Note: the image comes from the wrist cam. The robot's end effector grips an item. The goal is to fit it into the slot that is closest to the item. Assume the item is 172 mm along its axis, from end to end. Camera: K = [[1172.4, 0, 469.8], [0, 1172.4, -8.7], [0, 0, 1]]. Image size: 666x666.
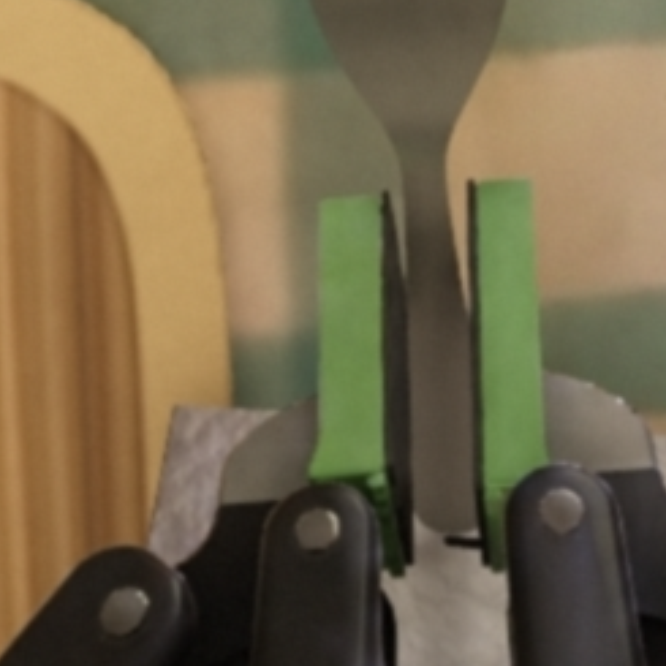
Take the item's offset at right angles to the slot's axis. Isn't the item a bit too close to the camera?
Yes

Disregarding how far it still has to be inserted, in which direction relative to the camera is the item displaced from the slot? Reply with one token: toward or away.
toward

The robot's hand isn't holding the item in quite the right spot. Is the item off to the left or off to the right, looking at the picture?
It's off to the left.

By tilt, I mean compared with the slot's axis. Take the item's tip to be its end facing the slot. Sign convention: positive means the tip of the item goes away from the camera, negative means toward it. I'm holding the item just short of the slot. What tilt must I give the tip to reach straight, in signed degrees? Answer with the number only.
-13

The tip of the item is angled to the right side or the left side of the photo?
It is angled to the right side.

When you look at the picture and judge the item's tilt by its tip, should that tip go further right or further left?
The tip should go further left.
